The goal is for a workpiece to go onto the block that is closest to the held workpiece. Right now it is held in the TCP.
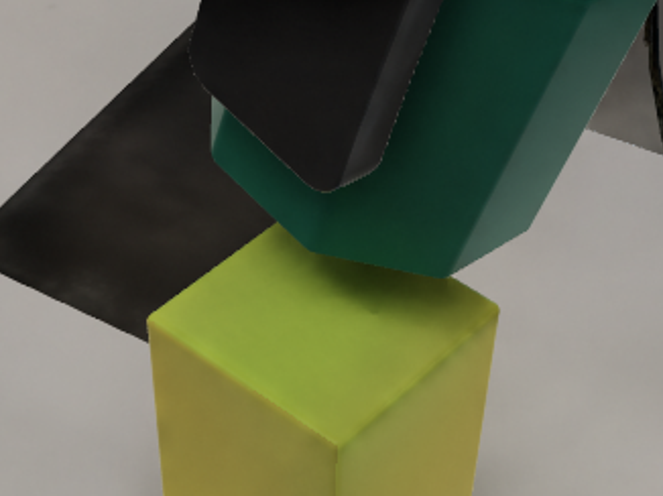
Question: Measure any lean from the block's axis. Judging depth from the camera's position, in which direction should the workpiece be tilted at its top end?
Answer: Away from the camera's position
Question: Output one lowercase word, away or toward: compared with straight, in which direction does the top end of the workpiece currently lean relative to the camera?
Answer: toward
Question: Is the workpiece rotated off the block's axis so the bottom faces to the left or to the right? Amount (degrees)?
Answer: 15° left
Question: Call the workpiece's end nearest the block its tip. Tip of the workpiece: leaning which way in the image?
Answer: Left
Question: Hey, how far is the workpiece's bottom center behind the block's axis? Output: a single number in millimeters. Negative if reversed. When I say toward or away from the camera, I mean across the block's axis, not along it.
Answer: 15.4
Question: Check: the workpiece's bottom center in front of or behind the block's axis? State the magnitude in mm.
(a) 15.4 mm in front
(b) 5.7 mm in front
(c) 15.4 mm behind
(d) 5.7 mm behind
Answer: c
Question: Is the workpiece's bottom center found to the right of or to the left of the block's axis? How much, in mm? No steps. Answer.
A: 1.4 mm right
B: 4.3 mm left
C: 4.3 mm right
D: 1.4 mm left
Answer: C
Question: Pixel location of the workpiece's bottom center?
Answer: (370, 149)
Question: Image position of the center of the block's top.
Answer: (326, 309)
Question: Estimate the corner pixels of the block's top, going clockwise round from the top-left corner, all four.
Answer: (140, 315), (315, 188), (506, 303), (337, 449)
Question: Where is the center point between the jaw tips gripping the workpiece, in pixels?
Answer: (424, 77)
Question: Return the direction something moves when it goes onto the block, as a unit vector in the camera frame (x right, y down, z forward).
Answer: [-0.06, 0.62, 0.78]
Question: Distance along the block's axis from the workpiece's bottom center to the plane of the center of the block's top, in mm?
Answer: 10.9 mm
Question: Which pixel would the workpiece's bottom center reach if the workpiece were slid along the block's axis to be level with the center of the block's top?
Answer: (366, 221)
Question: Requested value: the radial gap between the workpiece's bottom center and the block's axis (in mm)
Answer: 16.0
